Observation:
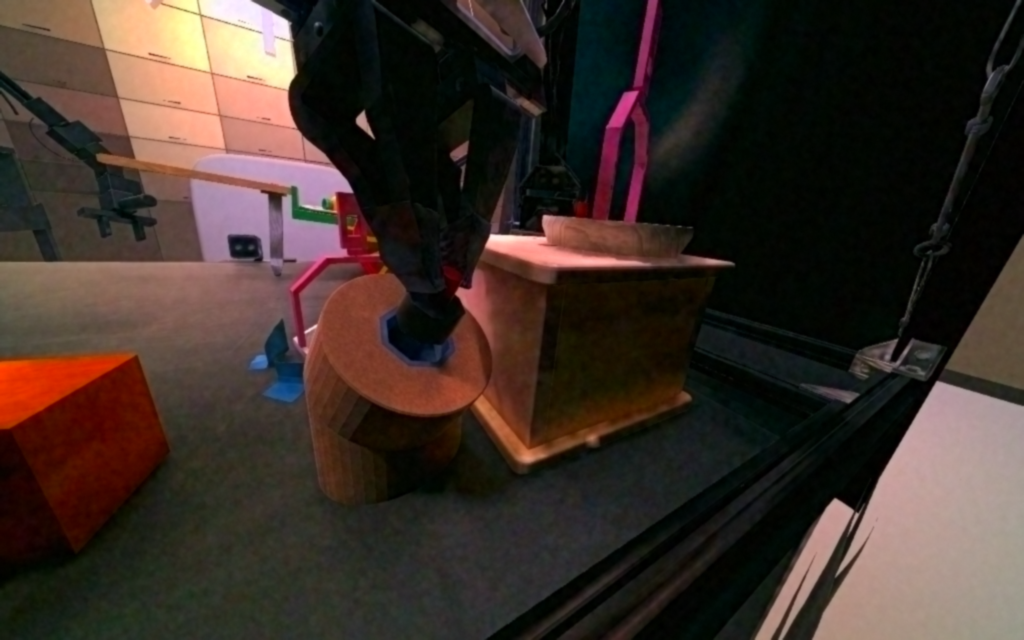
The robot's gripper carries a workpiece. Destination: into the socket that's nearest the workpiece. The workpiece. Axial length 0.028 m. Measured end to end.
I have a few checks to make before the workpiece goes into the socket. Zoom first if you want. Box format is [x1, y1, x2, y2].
[360, 250, 490, 380]
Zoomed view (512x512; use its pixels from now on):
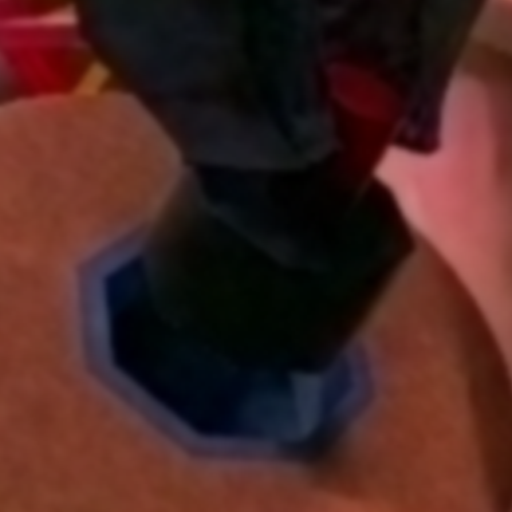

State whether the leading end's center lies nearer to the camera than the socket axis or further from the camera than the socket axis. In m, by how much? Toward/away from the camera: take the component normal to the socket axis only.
nearer, 0.0002 m

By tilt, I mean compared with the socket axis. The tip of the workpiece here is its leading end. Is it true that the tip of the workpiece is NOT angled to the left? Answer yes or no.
yes

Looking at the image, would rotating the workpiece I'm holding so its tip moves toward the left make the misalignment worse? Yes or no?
No

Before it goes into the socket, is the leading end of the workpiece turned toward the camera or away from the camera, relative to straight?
toward
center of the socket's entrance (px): (233, 334)
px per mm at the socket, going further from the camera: 6.4
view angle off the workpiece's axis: 53 deg
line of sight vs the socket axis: 44 deg
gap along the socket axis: 0.0073 m
